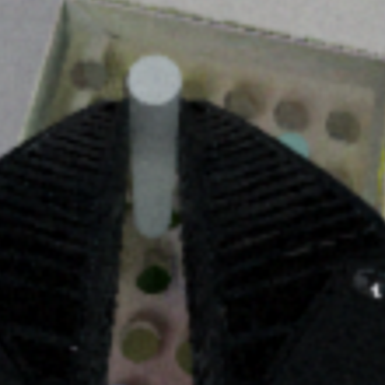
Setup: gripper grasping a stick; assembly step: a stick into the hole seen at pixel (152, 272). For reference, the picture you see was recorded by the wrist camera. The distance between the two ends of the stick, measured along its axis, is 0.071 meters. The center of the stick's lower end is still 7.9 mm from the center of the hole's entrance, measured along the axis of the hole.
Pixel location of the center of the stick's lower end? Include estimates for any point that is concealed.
(152, 219)
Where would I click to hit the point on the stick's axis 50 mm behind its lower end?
(153, 129)
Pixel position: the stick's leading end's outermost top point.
(153, 201)
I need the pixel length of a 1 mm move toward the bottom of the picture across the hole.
4.9
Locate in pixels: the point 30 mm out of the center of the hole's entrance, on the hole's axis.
(149, 248)
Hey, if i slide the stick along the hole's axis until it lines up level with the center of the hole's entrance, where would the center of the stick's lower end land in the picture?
(153, 226)
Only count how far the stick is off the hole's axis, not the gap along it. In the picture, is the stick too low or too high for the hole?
It's too high in the picture.
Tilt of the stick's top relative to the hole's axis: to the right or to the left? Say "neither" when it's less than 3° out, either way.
neither
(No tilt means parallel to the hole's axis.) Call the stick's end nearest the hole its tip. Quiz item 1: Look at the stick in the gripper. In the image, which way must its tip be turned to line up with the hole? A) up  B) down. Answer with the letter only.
A
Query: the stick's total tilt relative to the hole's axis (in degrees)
7°
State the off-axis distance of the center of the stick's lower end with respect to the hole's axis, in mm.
9.7 mm
